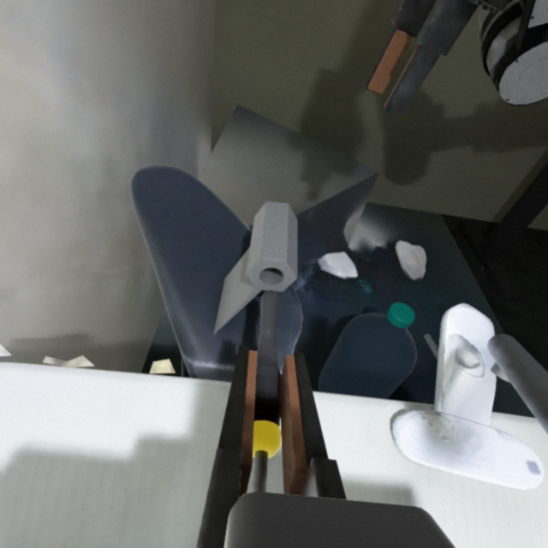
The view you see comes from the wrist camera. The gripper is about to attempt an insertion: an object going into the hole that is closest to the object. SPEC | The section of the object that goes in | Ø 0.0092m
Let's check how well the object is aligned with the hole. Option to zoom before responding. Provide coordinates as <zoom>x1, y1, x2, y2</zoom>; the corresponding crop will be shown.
<zoom>220, 250, 340, 370</zoom>
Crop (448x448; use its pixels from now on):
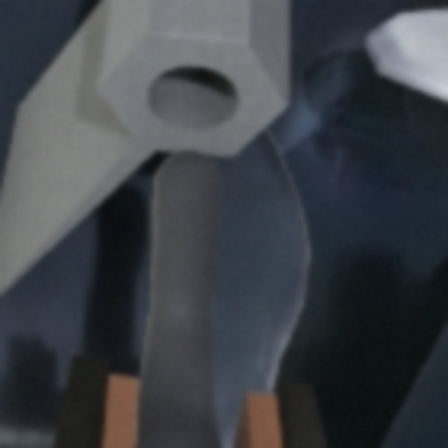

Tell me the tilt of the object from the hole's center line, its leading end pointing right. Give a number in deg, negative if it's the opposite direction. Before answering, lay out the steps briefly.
Leading end at (189, 163)
30 mm back along its center line: (179, 336)
If it were straight, that would be at (175, 355)
The difference has a component of 2.2 px right
At about 8.53 px/mm, that's 2.2 / 8.53 = 0.3 mm
Its back end leans asin(0.3 / 30) = 1° that way, so its leading end points left
=> -1

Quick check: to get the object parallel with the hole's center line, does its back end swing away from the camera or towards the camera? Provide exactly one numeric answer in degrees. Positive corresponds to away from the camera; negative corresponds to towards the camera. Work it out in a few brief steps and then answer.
Leading end at (189, 163)
30 mm back along its center line: (179, 336)
If it were straight, that would be at (175, 355)
The difference has a component of 17.4 px towards the camera
At about 4.72 px/mm, that's 17.4 / 4.72 = 3.7 mm
Its back end leans asin(3.7 / 30) = 7° that way, so its leading end points away from the camera
=> 7

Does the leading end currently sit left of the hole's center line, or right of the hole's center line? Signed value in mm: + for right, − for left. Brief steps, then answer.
Leading end at (189, 163), hole at (193, 98)
Gap along the axis ≈ 12.1 mm
Pushed straight in, it lands at (194, 99)
Its miss has a component of 1.6 px right
Scale that way ≈ 7.06 px/mm
Offset = 1.6 / 7.06 = 0.2 mm
=> 0.2
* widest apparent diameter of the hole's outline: 92 px
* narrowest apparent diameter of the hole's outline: 64 px
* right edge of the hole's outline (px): (239, 102)
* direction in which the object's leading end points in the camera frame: [0.03, -0.62, 0.78]
